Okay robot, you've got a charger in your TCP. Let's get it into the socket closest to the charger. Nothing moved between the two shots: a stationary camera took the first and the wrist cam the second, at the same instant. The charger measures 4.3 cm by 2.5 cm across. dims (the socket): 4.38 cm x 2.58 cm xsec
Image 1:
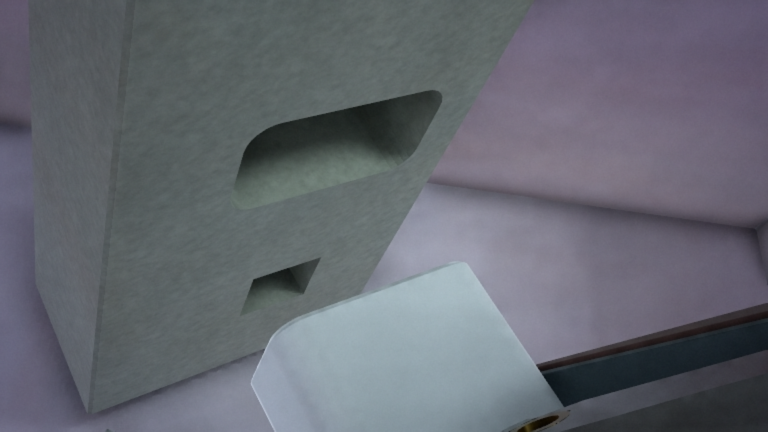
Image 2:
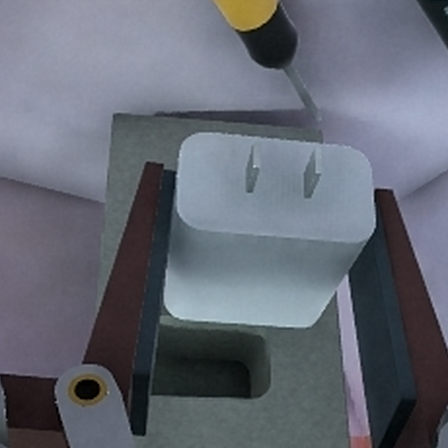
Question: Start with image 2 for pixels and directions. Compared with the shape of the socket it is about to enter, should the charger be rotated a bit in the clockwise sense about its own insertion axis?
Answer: No
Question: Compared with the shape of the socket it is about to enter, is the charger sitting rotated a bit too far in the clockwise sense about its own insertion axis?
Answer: Yes
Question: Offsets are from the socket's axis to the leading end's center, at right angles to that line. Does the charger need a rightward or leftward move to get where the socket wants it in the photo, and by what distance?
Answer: Leftward, 6 mm
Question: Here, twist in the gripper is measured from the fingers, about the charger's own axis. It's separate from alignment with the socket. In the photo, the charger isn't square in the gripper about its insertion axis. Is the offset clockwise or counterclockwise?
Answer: Counterclockwise
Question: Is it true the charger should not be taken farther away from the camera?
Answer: Yes
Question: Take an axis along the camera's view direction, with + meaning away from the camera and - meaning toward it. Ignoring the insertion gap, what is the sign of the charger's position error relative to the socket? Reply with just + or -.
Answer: +
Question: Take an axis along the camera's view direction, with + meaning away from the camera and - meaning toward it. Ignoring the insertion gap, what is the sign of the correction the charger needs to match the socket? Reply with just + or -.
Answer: -
